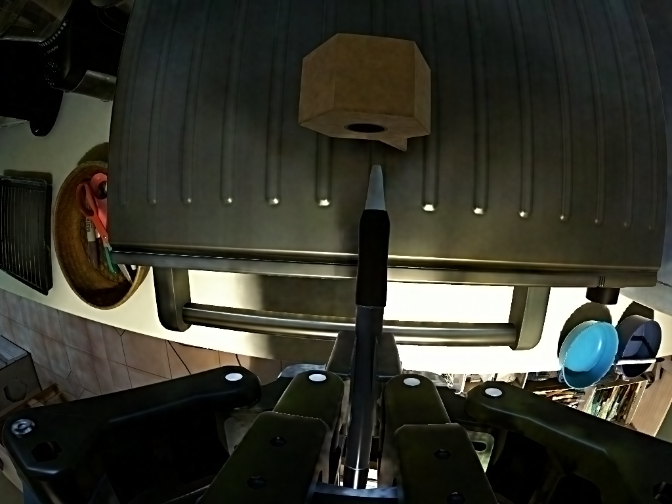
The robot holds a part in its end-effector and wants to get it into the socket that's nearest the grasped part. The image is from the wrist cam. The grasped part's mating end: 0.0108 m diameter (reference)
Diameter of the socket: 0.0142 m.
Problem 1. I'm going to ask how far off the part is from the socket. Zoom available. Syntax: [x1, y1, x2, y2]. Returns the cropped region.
[250, 70, 490, 310]
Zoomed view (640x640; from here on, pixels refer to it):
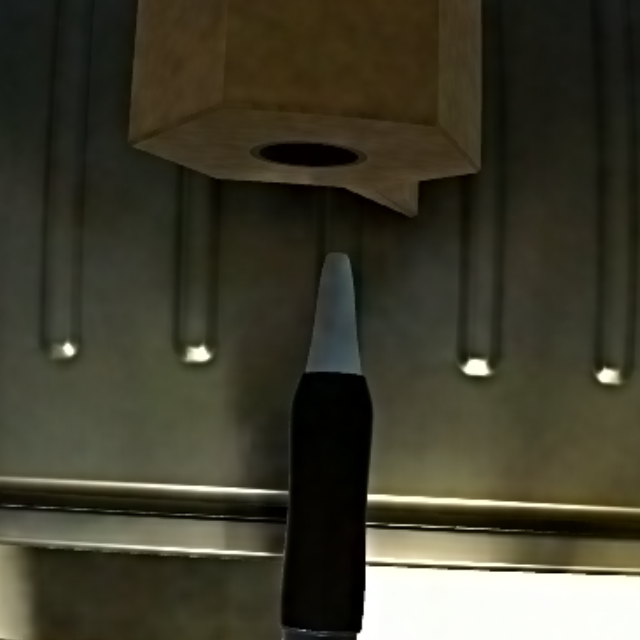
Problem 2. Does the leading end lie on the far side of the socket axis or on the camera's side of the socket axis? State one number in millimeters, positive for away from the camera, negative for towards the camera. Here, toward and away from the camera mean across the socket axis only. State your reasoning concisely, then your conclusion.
Leading end at (337, 254), socket at (308, 155)
Gap along the axis ≈ 15.2 mm
Pushed straight in, it lands at (342, 142)
Its miss has a component of 14.2 px towards the camera
Scale that way ≈ 1.68 px/mm
Offset = 14.2 / 1.68 = 8.5 mm
So: -8.5
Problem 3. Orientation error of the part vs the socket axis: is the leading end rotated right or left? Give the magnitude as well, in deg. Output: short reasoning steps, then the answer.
Leading end at (337, 254)
30 mm back along its center line: (328, 484)
If it were straight, that would be at (324, 481)
The difference has a component of 3.5 px right
At about 7.64 px/mm, that's 3.5 / 7.64 = 0.5 mm
Its tail end leans asin(0.5 / 30) = 1° that way, so its leading end points left
So: 1 deg left
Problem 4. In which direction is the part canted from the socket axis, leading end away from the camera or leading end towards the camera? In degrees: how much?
8 deg away
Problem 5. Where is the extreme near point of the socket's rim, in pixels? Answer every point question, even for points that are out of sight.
(307, 143)
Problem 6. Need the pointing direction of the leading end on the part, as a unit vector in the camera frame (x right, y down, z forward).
[0.05, -1.00, -0.02]
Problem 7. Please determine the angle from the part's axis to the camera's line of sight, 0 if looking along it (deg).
75
